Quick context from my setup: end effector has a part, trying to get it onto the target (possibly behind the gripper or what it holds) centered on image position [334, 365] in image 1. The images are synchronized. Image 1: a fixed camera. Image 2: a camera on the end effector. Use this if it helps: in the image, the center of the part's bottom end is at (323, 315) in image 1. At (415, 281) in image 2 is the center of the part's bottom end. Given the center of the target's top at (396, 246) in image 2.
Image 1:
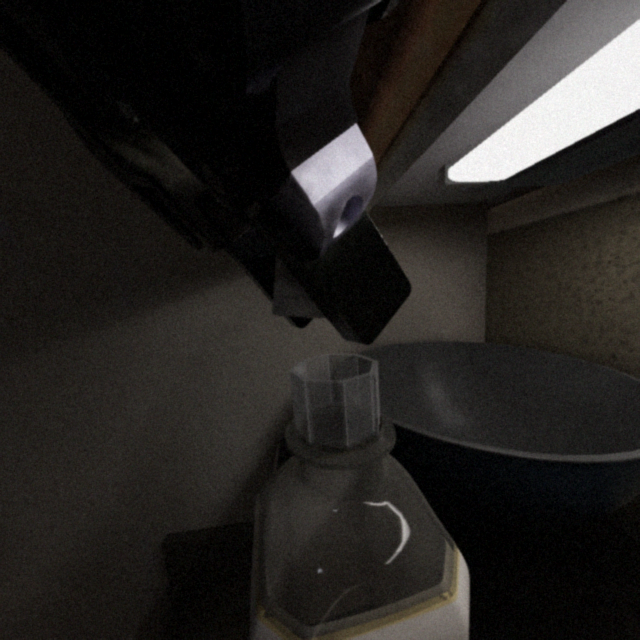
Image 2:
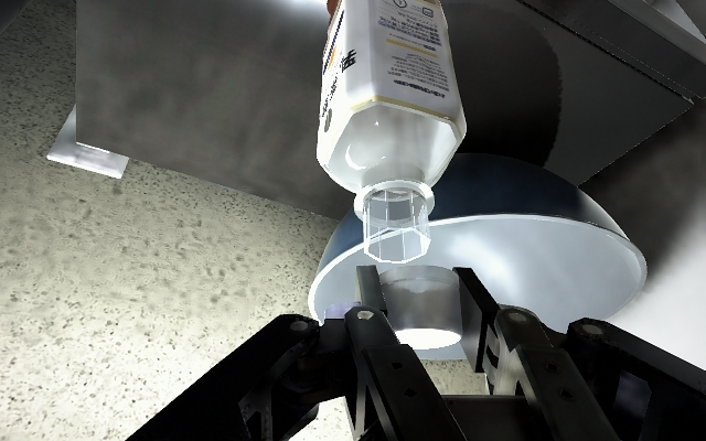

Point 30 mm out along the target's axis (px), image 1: (327, 262)
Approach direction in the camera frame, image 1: [0.07, 0.99, 0.14]
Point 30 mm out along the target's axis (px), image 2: (401, 319)
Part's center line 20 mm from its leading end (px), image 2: (419, 335)
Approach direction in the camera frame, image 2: [0.00, -0.81, 0.58]
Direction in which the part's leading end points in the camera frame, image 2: [0.00, -0.87, 0.49]
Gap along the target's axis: 14.5 mm
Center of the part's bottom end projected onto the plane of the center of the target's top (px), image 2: (412, 248)
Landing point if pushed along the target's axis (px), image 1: (326, 359)
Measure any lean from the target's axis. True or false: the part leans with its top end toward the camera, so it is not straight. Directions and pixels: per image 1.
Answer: False
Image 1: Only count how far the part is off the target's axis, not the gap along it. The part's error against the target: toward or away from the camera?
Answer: Away
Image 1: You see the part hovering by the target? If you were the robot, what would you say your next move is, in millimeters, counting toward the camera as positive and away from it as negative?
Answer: +5.8 mm
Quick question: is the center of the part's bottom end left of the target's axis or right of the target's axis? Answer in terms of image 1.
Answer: Left
